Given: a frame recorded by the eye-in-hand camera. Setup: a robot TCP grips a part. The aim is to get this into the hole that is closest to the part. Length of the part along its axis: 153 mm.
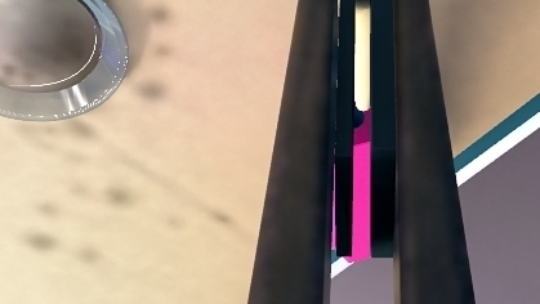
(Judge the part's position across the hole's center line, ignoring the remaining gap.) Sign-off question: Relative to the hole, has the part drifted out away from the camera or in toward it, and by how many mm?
In toward the camera, 2.2 mm
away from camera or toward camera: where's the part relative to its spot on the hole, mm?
toward camera, 2.2 mm
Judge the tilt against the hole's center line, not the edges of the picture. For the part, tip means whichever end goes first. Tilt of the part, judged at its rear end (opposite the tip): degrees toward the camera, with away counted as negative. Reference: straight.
15°
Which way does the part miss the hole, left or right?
right
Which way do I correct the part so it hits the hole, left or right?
left
